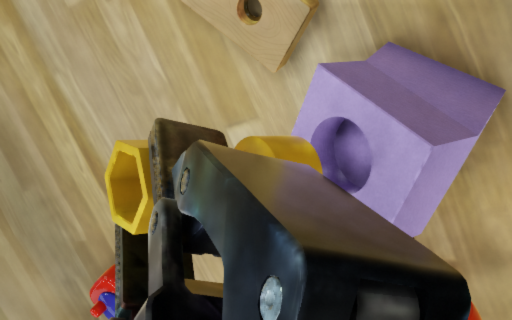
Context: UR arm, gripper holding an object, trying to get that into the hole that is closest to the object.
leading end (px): [295, 175]
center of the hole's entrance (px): [339, 156]
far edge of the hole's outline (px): [310, 162]
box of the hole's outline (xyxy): [309, 116, 371, 195]
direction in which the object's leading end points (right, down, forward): [0.79, -0.03, 0.62]
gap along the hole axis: 23 mm
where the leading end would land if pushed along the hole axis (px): [336, 165]

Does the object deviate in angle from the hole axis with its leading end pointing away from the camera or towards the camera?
towards

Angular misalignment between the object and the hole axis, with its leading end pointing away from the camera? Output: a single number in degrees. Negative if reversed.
-2

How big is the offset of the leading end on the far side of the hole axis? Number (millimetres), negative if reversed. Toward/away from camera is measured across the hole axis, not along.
+2

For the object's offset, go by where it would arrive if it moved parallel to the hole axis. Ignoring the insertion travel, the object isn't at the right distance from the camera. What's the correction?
Bring it closer to the camera.
